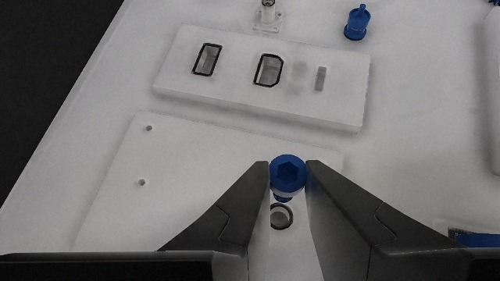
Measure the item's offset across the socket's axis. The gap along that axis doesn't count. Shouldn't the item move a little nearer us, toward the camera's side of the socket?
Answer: Yes

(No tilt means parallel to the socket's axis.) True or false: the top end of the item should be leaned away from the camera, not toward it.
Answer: True
